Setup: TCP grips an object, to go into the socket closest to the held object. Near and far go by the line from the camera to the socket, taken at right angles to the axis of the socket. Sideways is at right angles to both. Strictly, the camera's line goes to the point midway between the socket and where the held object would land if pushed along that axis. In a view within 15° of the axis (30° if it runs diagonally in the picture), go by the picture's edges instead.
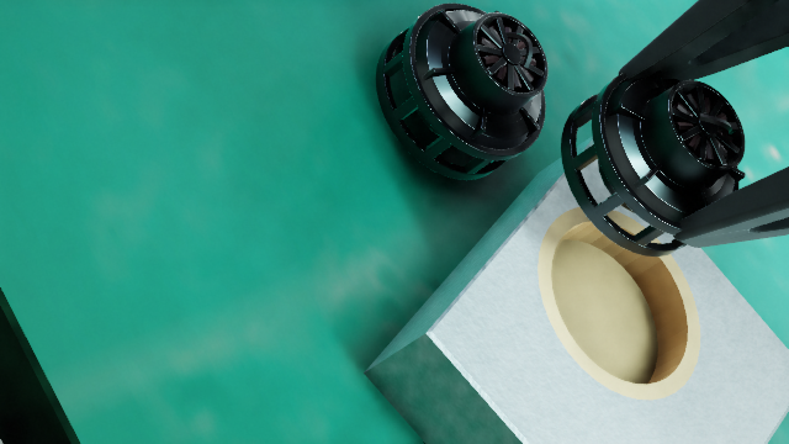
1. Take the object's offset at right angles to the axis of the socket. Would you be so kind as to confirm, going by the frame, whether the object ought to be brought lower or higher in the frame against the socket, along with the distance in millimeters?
Lower, 22 mm
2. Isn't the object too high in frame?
Yes
